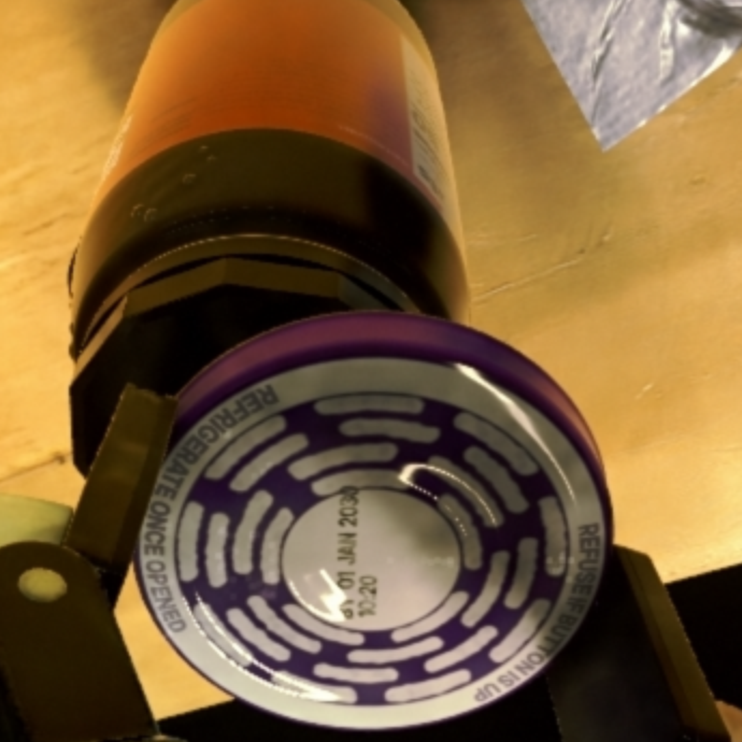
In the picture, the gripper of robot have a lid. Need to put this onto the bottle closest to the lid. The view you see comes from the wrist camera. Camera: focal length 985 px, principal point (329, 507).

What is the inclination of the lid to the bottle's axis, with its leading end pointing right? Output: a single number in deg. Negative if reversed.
+0.5
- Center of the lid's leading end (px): (369, 527)
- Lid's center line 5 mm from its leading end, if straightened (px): (370, 553)

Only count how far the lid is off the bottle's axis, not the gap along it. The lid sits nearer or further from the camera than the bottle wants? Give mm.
Nearer, 1.1 mm.
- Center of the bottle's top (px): (260, 449)

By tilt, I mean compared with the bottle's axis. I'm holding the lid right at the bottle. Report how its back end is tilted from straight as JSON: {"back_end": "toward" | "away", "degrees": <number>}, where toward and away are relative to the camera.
{"back_end": "toward", "degrees": 10.7}

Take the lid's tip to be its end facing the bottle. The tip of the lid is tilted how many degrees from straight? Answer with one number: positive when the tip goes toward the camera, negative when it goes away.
-10.7°
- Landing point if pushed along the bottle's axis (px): (367, 447)
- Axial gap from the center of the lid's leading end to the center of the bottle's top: 17.1 mm
